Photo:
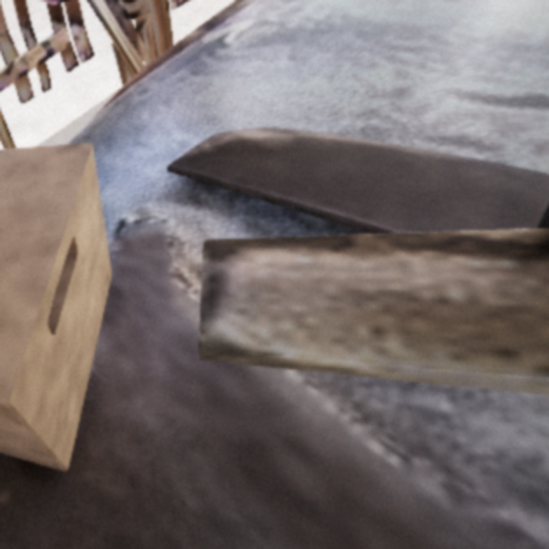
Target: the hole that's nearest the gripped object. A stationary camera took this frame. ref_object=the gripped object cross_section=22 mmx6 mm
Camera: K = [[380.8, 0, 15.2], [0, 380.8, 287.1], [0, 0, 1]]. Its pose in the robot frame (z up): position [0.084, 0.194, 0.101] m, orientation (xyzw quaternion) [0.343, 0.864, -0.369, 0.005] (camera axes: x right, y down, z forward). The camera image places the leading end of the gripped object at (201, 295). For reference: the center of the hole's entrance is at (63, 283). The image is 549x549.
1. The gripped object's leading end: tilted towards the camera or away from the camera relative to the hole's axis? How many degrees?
4 deg away
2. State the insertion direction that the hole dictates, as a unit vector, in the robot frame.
[0.54, -0.84, 0.00]
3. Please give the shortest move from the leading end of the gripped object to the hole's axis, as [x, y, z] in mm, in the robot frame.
[-2.6, -1.7, -3.9]
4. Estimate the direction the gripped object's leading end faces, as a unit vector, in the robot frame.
[0.55, -0.83, -0.09]
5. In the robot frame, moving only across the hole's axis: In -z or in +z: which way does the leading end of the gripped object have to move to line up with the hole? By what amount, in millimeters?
3.9 mm -z
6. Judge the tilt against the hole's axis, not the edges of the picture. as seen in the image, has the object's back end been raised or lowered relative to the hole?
it's been raised.
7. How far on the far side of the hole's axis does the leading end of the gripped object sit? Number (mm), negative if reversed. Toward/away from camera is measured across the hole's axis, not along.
-4.9
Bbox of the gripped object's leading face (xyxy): [198, 239, 203, 358]
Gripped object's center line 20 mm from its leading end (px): (351, 300)
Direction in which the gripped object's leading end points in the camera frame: [-0.89, -0.02, 0.46]
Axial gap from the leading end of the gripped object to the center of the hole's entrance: 26.1 mm
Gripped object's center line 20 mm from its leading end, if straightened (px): (348, 309)
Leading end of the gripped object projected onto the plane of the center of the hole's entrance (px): (56, 282)
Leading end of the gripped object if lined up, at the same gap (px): (200, 295)
